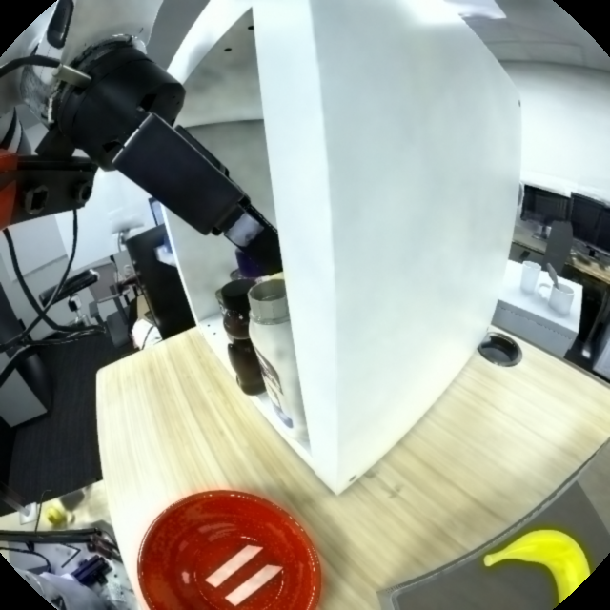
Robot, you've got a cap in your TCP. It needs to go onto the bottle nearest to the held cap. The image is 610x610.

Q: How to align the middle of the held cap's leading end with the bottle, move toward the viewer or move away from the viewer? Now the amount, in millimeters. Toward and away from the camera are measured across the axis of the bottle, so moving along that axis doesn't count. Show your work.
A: Lower end at (270, 266), bottle at (271, 289)
Gap along the axis ≈ 22.5 mm
Pushed straight on, it lands at (274, 294)
Its miss has a component of 5.4 px toward the viewer
Scale that way ≈ 0.63 px/mm
Offset = 5.4 / 0.63 = 8.6 mm
Answer: 8.6 mm away
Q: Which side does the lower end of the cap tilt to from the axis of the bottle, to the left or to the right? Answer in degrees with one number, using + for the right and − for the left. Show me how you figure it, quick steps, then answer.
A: Lower end at (270, 266)
10 mm back along its center line: (266, 252)
If it were straight, that would be at (267, 252)
The difference has a component of 1.2 px to the left
At about 1.49 px/mm, that's 1.2 / 1.49 = 0.8 mm
Its tail end leans asin(0.8 / 10) = 5° that way, so its lower end points to the right
Answer: 5
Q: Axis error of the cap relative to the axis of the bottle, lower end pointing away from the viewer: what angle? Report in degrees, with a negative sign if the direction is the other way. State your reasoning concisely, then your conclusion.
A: If it were straight, the cap would be seen about 68° from end-on
It's seen about 73° from end-on
Its tail end leans 73 - 68 = 5° away from the viewer, so its lower end points toward the viewer
Answer: -5
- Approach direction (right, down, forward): [0.09, 0.85, 0.52]
